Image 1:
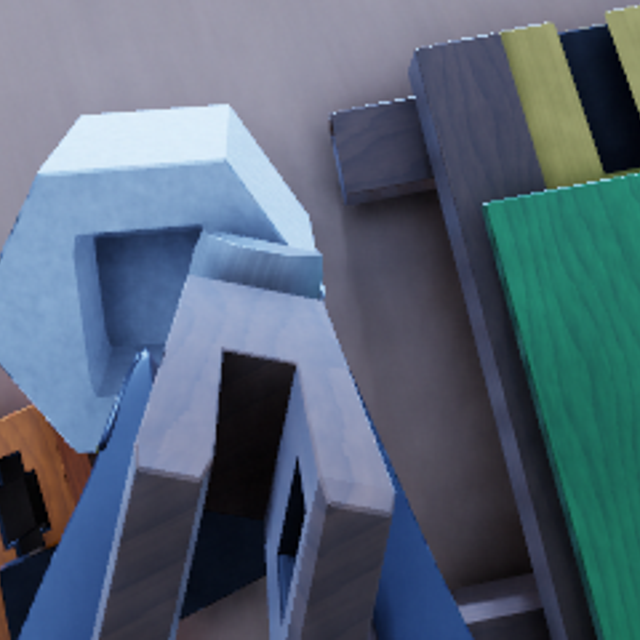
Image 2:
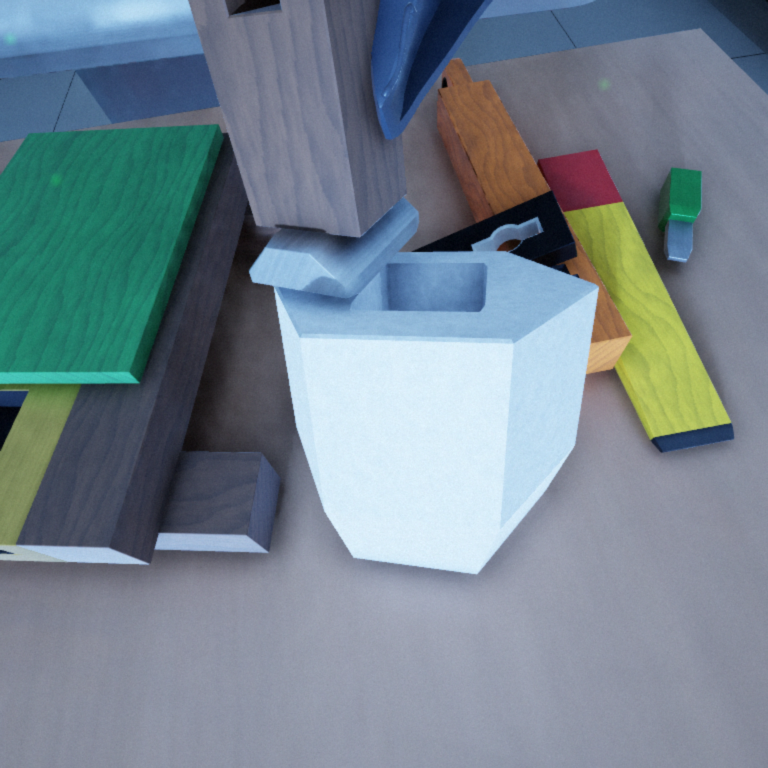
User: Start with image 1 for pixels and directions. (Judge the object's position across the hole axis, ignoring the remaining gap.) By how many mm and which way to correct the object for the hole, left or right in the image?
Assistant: 20 mm left
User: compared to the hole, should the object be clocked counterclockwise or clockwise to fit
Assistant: counterclockwise
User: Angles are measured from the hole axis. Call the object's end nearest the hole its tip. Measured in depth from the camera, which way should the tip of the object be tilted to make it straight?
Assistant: Toward the camera
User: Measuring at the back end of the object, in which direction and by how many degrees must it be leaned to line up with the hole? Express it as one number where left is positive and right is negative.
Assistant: -2°
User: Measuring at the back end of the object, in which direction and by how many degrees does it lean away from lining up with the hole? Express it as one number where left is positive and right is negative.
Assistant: +2°
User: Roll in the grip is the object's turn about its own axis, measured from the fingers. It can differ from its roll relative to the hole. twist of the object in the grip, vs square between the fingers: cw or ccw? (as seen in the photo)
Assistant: cw
